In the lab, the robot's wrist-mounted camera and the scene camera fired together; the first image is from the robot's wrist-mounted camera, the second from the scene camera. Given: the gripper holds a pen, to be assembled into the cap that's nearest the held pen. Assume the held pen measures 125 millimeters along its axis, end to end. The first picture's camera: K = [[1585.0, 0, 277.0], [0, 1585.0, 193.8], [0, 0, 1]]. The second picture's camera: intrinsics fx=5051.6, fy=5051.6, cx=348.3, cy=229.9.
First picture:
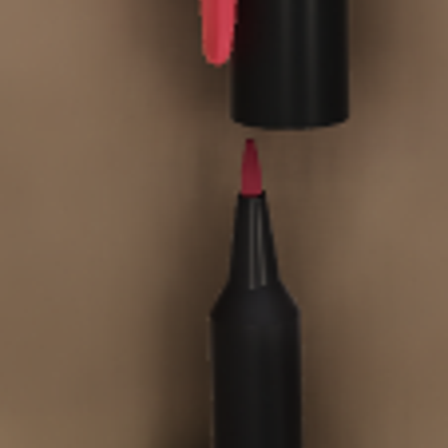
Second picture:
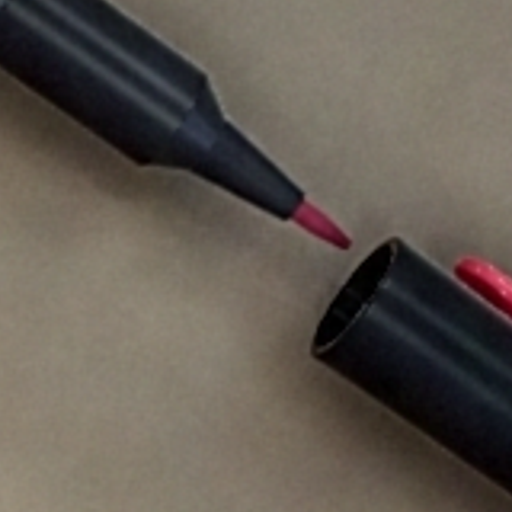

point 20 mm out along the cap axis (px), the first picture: (292, 331)
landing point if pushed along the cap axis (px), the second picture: (370, 261)
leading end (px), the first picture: (250, 137)
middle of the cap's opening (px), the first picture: (289, 118)
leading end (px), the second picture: (351, 247)

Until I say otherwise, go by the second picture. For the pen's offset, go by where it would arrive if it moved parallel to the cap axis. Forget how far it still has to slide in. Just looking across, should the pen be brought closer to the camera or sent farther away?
closer
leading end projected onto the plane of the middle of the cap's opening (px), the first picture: (249, 118)
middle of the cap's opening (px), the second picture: (353, 296)
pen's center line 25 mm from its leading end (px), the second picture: (74, 49)
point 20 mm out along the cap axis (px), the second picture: (132, 136)
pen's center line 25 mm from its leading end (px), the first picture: (257, 400)
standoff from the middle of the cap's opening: 2 mm
